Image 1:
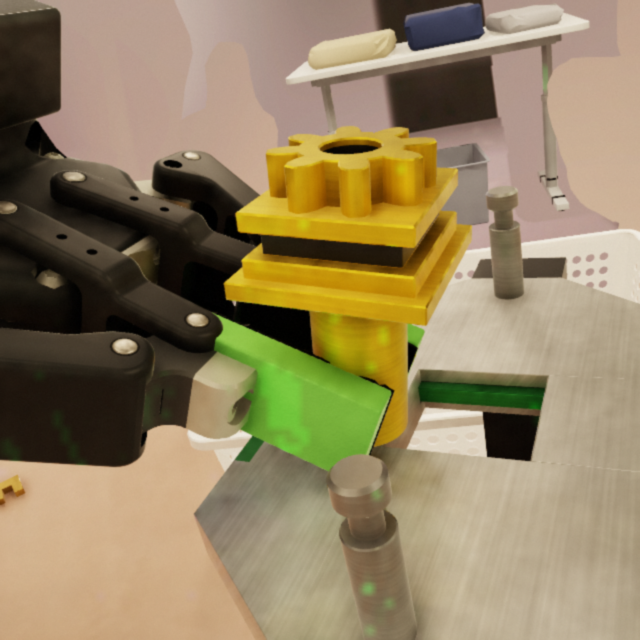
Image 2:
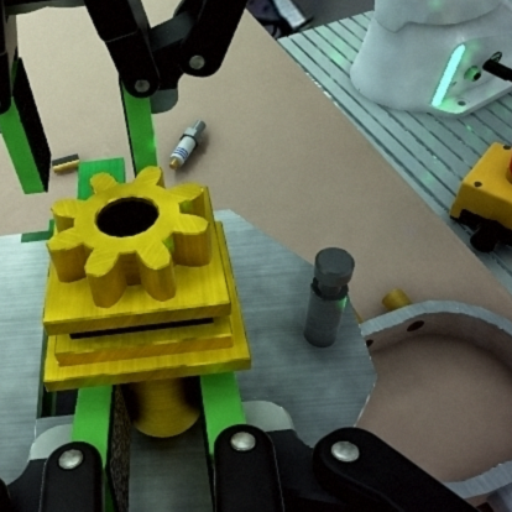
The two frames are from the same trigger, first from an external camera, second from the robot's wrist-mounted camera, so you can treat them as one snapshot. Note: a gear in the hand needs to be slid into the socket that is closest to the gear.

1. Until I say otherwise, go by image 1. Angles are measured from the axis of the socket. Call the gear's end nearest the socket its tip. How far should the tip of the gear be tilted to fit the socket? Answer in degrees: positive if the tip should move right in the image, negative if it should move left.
+7°

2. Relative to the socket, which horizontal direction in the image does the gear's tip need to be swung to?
Right

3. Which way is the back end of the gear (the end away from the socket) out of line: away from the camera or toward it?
Toward it

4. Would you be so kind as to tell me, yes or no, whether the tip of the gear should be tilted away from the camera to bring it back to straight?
No

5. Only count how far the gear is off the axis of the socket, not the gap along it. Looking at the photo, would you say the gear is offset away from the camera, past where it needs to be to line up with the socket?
No

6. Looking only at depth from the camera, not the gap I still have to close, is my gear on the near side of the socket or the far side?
It's on the near side.
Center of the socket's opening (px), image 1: (468, 409)
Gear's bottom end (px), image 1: (363, 419)
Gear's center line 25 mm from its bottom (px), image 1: (359, 332)
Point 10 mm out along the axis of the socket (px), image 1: (464, 377)
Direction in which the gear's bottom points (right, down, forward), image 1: [0.07, 0.88, 0.48]
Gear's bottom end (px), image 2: (164, 400)
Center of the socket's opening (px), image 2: (97, 356)
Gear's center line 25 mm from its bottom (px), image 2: (152, 345)
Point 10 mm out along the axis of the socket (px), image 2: (92, 340)
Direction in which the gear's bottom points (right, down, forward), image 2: [0.13, 0.76, 0.64]
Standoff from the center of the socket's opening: 9 mm
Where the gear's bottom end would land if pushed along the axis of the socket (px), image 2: (167, 414)
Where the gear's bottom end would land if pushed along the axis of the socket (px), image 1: (369, 449)

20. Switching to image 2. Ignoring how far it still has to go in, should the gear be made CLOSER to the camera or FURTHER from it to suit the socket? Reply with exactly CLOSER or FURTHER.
FURTHER
